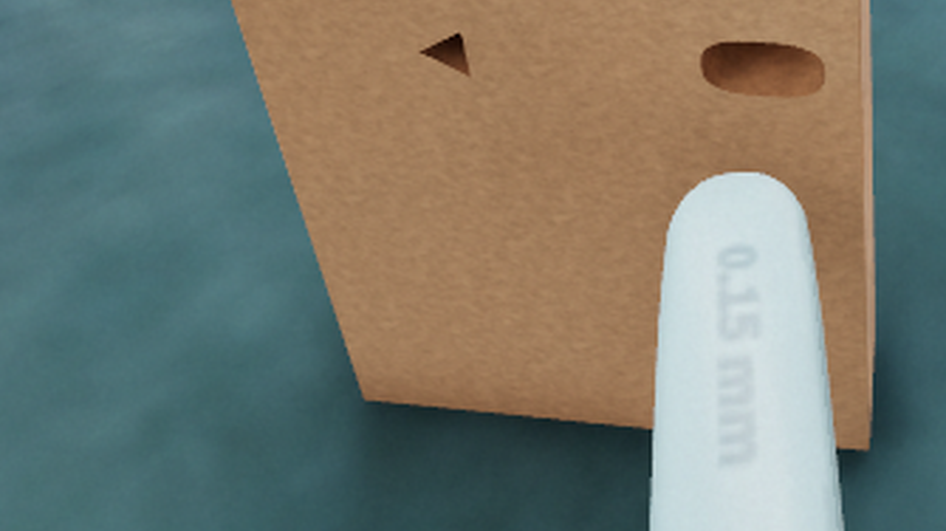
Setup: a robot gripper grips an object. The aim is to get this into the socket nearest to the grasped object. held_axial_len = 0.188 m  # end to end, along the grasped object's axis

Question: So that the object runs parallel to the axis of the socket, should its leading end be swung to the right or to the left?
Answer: Right
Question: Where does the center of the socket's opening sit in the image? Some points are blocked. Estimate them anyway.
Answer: (762, 69)
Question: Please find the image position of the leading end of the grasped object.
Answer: (737, 176)
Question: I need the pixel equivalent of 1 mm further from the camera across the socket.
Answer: 6.1
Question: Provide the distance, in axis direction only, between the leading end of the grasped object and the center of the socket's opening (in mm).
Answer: 16.2
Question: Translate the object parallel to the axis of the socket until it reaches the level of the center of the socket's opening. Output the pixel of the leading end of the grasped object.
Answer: (759, 73)
